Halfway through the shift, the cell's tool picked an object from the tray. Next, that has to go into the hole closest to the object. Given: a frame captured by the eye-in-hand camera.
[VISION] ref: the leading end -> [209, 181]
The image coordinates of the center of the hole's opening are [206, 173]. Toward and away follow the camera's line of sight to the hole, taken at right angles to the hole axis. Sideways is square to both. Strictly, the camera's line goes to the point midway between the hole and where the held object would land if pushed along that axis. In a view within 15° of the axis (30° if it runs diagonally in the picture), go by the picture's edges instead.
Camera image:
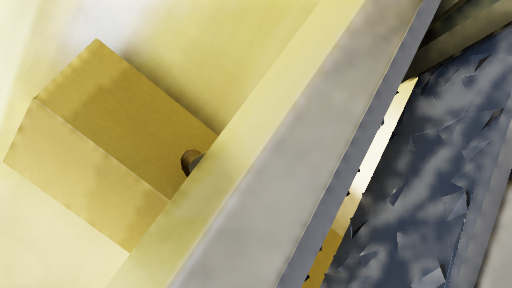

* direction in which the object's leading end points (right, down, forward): [-0.52, 0.39, 0.76]
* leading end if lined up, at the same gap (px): [211, 169]
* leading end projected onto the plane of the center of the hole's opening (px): [203, 185]
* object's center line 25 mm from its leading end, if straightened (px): [266, 138]
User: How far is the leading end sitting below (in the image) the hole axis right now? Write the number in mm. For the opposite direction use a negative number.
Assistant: 2.0
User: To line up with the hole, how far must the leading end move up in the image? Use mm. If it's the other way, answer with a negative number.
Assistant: 2.0
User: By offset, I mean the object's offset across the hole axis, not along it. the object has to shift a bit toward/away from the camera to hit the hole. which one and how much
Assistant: away, 2.7 mm
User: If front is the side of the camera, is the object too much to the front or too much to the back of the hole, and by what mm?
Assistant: Too much to the front, 2.7 mm.
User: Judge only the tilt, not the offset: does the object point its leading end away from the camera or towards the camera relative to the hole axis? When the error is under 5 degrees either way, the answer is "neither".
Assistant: neither
